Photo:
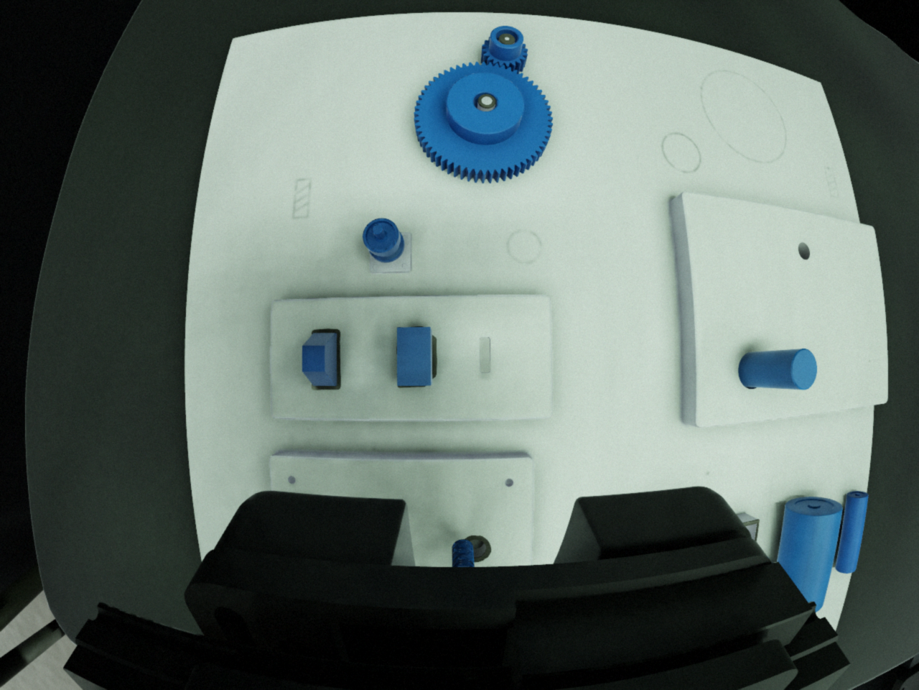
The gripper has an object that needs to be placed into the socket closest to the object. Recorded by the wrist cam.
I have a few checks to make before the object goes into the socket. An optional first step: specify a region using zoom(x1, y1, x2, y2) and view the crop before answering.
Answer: zoom(420, 490, 520, 590)
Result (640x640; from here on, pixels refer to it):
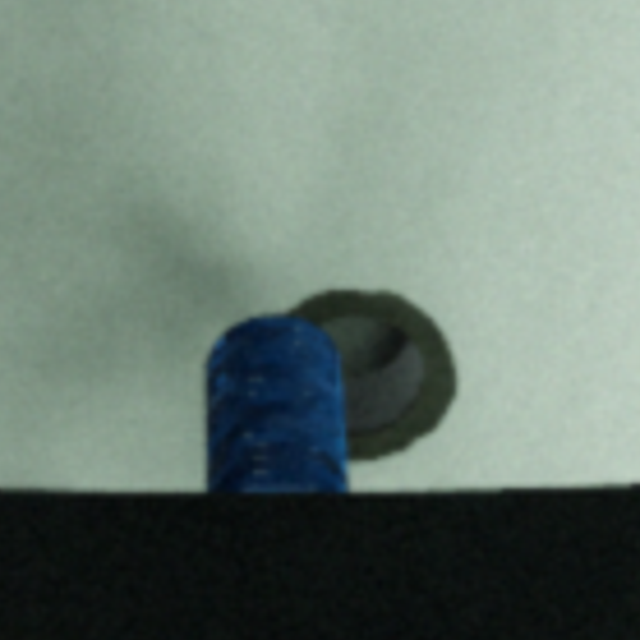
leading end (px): (272, 361)
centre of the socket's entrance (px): (355, 376)
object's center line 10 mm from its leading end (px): (274, 459)
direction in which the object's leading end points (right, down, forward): [0.00, -0.18, 0.98]
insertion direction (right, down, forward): [-0.01, 0.05, 1.00]
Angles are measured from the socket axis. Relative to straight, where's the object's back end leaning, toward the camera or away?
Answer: It's leaning away from the camera.
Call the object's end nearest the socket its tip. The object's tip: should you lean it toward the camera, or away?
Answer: away
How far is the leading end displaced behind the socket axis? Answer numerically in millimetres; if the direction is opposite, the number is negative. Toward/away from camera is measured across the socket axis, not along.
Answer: -5.4
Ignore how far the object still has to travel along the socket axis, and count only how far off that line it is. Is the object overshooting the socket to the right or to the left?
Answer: left
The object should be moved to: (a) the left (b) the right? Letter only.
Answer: b
